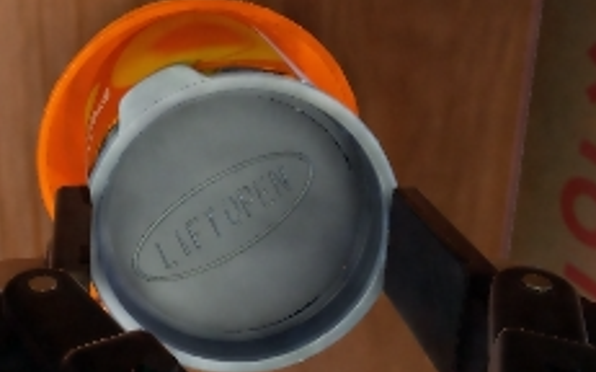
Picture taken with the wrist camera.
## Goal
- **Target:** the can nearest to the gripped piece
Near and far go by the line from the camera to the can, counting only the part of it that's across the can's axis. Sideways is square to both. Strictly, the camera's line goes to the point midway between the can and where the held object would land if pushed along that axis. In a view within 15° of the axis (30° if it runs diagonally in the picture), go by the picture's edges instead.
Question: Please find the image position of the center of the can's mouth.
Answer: (223, 193)
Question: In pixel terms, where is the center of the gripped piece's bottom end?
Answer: (233, 215)
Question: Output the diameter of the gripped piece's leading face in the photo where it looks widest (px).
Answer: 276
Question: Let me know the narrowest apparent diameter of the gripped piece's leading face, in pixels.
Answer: 258
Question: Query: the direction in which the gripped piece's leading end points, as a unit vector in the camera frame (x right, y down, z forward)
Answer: [-0.03, -0.20, 0.98]
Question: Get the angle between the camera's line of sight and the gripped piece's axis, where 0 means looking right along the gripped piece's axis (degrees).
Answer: 23
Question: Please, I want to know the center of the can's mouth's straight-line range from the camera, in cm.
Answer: 18.5 cm
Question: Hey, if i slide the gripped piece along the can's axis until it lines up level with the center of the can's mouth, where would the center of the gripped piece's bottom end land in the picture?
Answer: (223, 191)
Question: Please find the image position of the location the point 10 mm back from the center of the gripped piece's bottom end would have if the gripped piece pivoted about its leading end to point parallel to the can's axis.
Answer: (242, 237)
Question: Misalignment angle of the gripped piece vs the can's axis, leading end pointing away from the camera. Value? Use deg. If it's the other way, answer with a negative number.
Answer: +6
